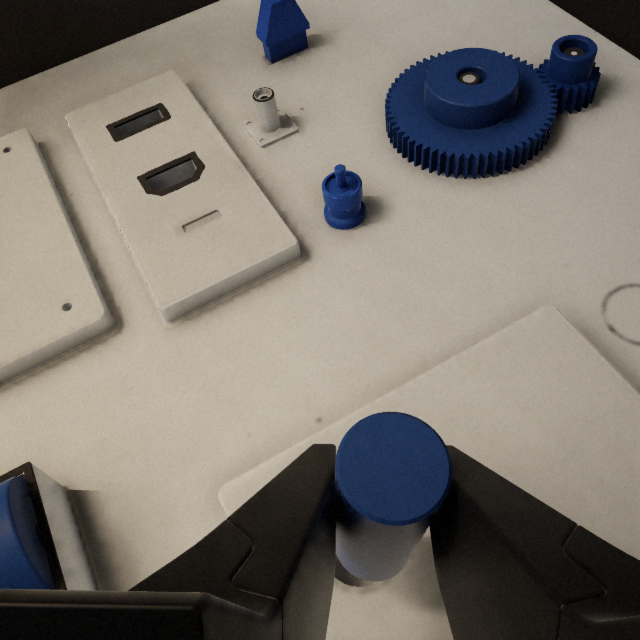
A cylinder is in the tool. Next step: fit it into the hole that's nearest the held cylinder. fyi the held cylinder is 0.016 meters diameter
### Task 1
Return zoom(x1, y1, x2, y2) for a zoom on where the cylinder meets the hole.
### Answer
zoom(250, 370, 520, 640)
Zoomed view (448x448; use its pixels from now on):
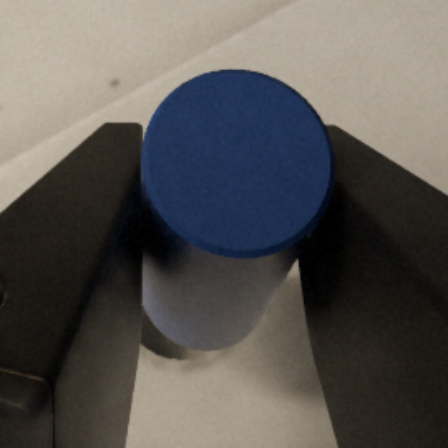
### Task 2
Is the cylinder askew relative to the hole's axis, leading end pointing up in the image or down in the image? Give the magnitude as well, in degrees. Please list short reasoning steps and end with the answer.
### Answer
Leading end at [203, 281]
30 mm back along its center line: [221, 217]
If it were straight, that would be at [190, 203]
The difference has a component of 14.9 px down in the image
At about 10.02 px/mm, that's 14.9 / 10.02 = 1.5 mm
Its top leans asin(1.5 / 30) = 3° that way, so its leading end points up in the image
Final answer: up, 3 degrees
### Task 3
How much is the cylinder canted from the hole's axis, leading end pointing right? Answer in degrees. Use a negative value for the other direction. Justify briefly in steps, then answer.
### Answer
Leading end at [203, 281]
30 mm back along its center line: [221, 217]
If it were straight, that would be at [190, 203]
The difference has a component of 30.5 px right
At about 10.15 px/mm, that's 30.5 / 10.15 = 3.0 mm
Its top leans asin(3.0 / 30) = 6° that way, so its leading end points left
Final answer: -6
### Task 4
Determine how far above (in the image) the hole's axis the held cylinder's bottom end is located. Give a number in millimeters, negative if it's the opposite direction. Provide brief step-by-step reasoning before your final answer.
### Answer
Leading end at [203, 281], hole at [181, 295]
Gap along the axis ≈ 19.7 mm
Pushed straight in, it lands at [209, 318]
Its miss has a component of 23.9 px down in the image
Scale that way ≈ 7.45 px/mm
Offset = 23.9 / 7.45 = 3.2 mm
Final answer: -3.2
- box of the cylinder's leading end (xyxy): [138, 216, 269, 351]
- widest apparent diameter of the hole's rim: 124 px
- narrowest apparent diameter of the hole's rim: 118 px
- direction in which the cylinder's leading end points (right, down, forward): [0.01, 0.51, 0.86]
